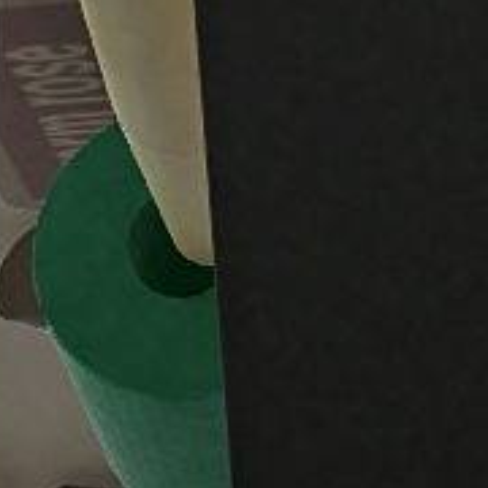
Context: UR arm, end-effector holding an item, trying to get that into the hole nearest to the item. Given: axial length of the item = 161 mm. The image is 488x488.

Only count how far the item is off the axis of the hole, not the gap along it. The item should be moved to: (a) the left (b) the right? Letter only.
a
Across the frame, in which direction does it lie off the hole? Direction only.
right
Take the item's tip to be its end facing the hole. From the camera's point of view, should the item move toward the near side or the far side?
Toward the far side.
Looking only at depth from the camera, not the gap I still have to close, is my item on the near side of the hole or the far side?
It's on the near side.
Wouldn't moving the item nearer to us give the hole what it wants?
No
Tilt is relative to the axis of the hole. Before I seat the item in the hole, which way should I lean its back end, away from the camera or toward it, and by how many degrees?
Away from the camera, by 4.5 degrees.
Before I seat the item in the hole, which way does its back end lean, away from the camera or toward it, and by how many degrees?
Toward the camera, by 4.5 degrees.
